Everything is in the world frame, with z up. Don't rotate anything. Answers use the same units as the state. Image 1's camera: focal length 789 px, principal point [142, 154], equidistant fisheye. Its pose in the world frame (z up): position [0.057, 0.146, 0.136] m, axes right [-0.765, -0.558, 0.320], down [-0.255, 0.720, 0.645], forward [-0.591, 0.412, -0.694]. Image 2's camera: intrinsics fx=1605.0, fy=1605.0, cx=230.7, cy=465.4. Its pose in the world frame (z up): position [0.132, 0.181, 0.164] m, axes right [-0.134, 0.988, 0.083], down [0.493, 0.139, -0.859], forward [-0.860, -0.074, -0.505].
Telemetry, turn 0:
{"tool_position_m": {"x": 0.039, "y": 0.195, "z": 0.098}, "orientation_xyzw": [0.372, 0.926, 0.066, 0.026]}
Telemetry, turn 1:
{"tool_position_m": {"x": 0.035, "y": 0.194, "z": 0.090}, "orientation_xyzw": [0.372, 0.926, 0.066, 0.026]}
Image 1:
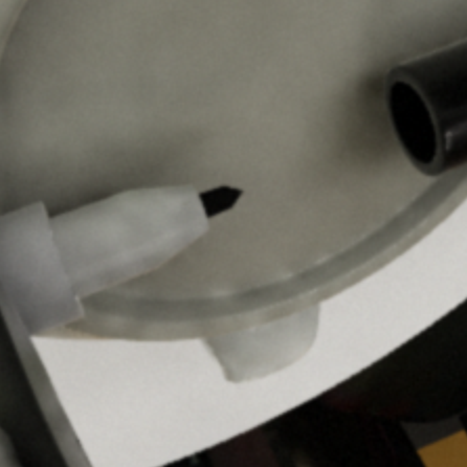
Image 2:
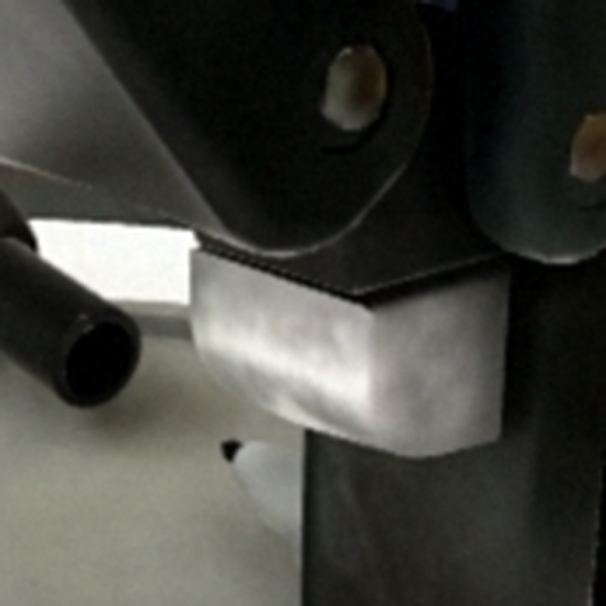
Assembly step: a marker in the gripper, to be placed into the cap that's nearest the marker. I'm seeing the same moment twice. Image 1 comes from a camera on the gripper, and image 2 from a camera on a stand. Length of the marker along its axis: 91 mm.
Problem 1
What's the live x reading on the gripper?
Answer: 0.035 m

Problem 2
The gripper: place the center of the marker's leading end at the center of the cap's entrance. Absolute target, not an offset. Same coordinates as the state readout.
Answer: {"x": 0.026, "y": 0.181, "z": 0.092}
